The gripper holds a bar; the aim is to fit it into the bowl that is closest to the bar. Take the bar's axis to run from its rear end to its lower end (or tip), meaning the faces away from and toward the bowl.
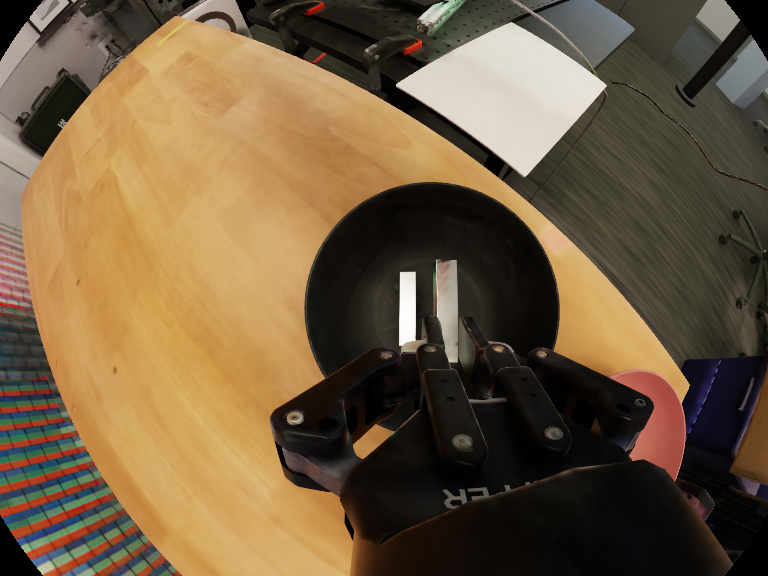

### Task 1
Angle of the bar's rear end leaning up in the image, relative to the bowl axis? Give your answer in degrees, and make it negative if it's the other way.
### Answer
-1
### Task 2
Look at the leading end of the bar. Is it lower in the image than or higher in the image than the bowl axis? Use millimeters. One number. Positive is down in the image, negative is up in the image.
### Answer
7.0
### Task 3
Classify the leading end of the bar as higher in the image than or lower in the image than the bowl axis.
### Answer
lower
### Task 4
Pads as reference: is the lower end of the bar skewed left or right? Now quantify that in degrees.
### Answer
0 deg
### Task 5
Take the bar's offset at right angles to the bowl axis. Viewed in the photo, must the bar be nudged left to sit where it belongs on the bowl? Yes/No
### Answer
Yes
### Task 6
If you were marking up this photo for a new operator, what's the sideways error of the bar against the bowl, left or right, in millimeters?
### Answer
Right, 1.7 mm
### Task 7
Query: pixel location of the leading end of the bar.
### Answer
[443, 312]
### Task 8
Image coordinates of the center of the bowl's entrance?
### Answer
[438, 302]
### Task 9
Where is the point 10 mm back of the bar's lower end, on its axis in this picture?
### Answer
[447, 310]
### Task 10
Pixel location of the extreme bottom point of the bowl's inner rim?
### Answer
[438, 435]
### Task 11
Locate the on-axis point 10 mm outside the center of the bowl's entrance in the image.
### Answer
[440, 300]
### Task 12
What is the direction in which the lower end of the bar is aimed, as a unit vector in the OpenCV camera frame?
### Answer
[0.02, 0.18, 0.98]
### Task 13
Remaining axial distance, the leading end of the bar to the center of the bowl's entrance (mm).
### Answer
Unclear from nearly end-on: about 0 to 20 mm. A look from the side would settle it.
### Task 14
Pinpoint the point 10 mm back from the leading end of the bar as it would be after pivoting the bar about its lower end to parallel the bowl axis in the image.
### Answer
[446, 310]
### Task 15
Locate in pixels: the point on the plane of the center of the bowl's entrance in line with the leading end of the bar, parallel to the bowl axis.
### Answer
[441, 313]
